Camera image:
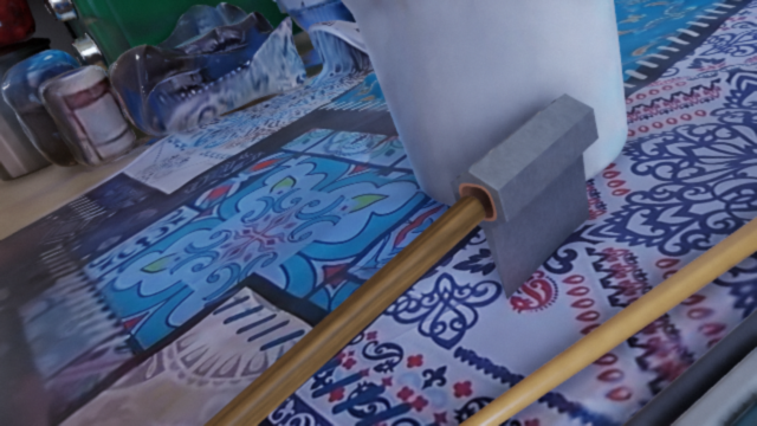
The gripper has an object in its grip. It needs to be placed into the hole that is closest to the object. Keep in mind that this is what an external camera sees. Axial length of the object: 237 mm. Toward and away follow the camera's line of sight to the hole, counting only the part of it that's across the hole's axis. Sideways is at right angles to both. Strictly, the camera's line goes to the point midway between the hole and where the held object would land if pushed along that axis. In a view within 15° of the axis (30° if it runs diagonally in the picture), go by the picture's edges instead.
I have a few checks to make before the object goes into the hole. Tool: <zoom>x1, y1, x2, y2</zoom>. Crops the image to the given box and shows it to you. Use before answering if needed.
<zoom>400, 140, 520, 260</zoom>
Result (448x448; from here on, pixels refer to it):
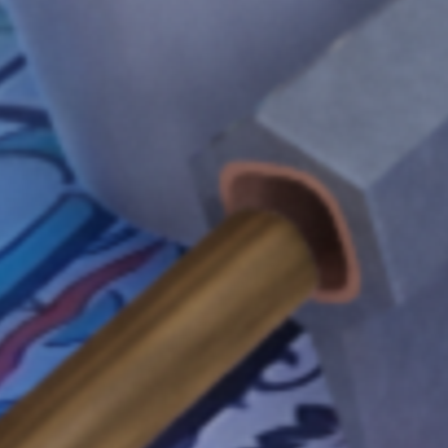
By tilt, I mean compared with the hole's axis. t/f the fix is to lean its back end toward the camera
true
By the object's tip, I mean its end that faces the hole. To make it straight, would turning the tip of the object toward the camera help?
No
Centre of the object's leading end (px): [283, 242]
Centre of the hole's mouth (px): [288, 232]
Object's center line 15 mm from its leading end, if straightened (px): [144, 361]
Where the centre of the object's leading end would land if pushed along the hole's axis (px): [288, 238]
